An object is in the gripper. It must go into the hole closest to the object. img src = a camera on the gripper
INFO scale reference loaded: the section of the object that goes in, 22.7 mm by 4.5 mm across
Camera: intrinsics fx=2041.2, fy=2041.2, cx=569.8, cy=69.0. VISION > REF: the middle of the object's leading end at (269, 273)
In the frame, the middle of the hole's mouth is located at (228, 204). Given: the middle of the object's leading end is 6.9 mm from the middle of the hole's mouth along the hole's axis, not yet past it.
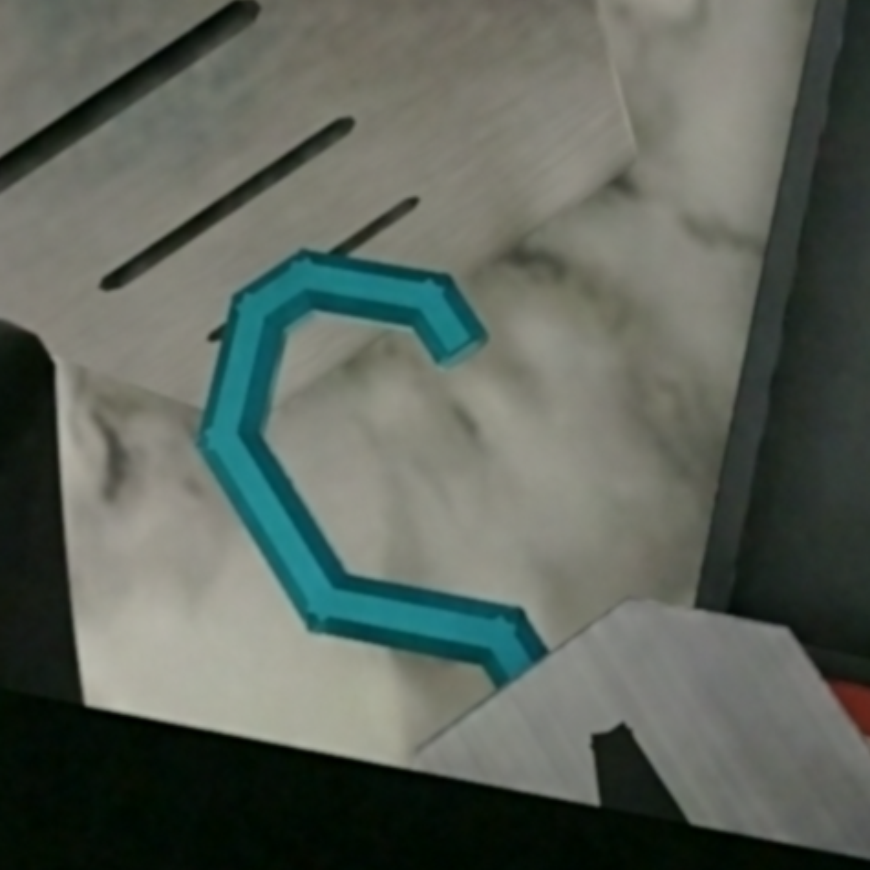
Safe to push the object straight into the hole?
No. Tilt the object's tail end 3 deg away from the camera, pivoting on its leading end. Roll it 2 deg counterclockwise, as seen from its tail end. Move the object 1.6 mm away from the camera. Then push it straight in.
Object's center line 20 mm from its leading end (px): (409, 492)
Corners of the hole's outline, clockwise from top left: (91, 284), (347, 111), (360, 126), (112, 295)
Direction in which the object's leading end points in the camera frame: [-0.56, -0.77, 0.30]
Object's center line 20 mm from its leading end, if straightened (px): (410, 494)
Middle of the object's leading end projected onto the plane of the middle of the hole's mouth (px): (222, 200)
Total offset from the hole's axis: 1.6 mm
